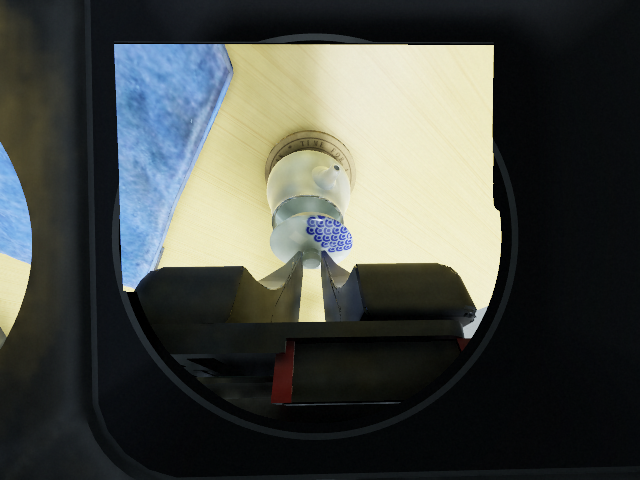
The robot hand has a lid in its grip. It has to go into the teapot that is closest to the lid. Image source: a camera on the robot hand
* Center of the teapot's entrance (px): (308, 226)
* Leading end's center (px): (311, 235)
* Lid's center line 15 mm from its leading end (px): (311, 249)
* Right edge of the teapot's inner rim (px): (341, 226)
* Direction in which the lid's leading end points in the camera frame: [-0.01, -0.75, 0.66]
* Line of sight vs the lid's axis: 47.5 deg
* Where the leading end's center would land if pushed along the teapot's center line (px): (311, 223)
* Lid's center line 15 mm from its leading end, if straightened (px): (311, 248)
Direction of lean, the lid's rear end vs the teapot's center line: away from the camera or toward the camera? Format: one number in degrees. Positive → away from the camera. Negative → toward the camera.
4.6
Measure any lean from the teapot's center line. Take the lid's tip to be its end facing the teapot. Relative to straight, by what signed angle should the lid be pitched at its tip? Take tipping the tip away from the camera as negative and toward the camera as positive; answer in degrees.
-4.6°
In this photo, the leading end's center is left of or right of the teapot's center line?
Right
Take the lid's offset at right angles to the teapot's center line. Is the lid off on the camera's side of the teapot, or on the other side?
the camera's side
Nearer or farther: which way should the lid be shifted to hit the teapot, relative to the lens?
Farther
